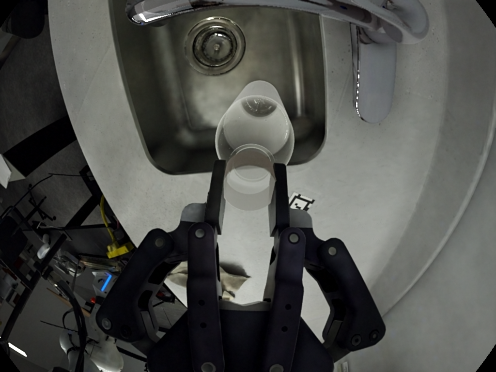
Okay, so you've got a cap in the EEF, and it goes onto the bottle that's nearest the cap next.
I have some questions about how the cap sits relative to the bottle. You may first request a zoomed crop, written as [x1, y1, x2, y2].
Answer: [160, 110, 290, 240]
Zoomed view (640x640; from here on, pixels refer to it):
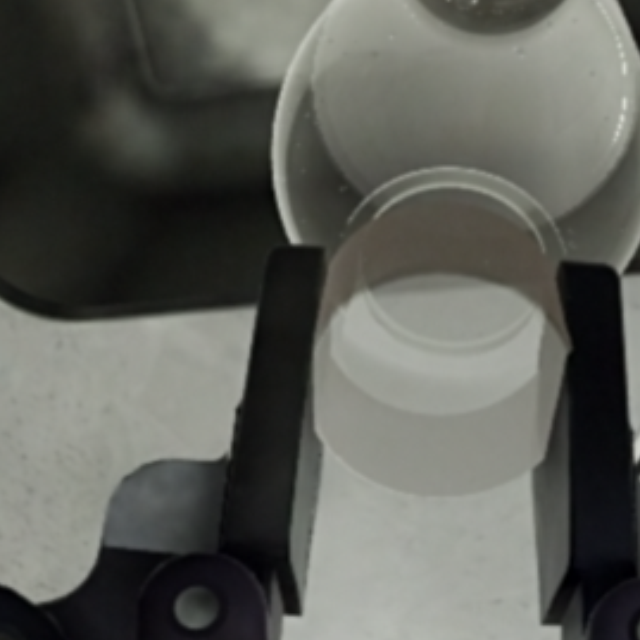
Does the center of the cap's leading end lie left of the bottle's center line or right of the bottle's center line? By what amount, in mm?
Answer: Left, 0.8 mm
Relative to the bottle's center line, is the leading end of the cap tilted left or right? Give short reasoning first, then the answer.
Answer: Leading end at x=440, y=314
10 mm back along its center line: x=440, y=357
If it were straight, that would be at x=434, y=359
The difference has a component of 6.1 px right
At about 8.84 px/mm, that's 6.1 / 8.84 = 0.7 mm
Its back end leans asin(0.7 / 10) = 4° that way, so its leading end points left
Final answer: Left
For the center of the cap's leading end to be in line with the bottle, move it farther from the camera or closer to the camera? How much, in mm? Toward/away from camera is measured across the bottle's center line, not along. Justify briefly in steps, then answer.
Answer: Leading end at x=440, y=314, bottle at x=450, y=282
Gap along the axis ≈ 18.4 mm
Pushed straight on, it lands at x=449, y=245
Its miss has a component of 36.6 px closer to the camera
Scale that way ≈ 6.34 px/mm
Offset = 36.6 / 6.34 = 5.8 mm
Final answer: Farther, 5.8 mm
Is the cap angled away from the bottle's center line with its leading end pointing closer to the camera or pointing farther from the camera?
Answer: Farther
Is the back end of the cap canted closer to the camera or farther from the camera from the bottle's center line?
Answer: Closer
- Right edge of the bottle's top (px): x=567, y=298
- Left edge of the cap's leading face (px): x=319, y=302
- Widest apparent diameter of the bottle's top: 235 px
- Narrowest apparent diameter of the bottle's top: 205 px
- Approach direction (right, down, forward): [0.08, -0.57, 0.82]
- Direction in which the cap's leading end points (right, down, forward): [0.00, -0.53, 0.85]
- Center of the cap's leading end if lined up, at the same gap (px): x=441, y=354
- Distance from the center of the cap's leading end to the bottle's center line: 5.8 mm
